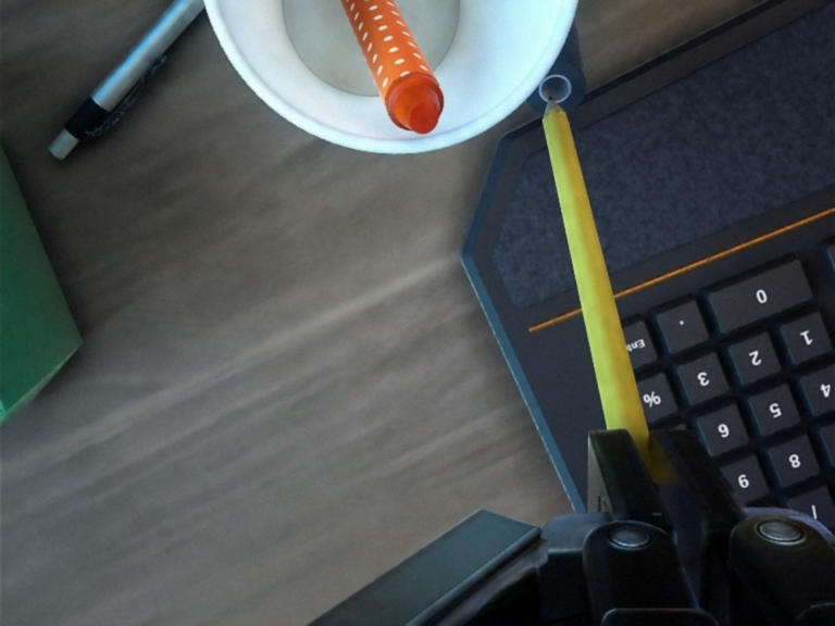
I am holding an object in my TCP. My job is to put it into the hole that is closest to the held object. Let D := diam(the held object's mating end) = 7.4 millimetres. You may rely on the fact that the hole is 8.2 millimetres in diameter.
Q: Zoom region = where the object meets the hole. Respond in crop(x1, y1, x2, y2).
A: crop(500, 30, 620, 150)
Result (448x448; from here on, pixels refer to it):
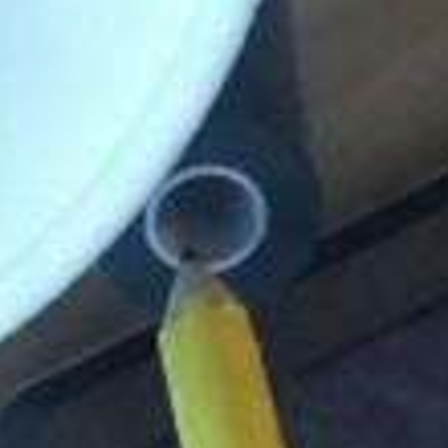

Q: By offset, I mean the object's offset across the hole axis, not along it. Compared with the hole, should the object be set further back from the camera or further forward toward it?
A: Further forward

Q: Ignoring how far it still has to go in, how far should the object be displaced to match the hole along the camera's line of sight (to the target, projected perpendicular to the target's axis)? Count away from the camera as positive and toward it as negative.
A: -1.9 mm

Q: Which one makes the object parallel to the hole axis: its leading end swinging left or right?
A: right

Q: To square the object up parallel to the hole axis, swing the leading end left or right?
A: right

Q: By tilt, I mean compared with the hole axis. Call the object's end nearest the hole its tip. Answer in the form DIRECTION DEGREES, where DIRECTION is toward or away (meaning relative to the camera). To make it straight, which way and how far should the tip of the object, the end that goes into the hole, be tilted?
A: toward 6

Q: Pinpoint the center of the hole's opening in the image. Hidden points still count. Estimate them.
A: x=205, y=220

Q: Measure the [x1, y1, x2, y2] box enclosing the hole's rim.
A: [154, 174, 257, 264]

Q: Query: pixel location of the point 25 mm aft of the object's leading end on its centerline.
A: x=219, y=392

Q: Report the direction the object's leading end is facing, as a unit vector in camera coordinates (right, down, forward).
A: [0.01, -0.61, 0.80]

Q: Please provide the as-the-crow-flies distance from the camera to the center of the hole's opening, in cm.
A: 29.7 cm

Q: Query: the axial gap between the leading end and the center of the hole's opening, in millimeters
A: 0.9 mm

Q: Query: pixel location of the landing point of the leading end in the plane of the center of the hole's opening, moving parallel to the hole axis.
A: x=185, y=243
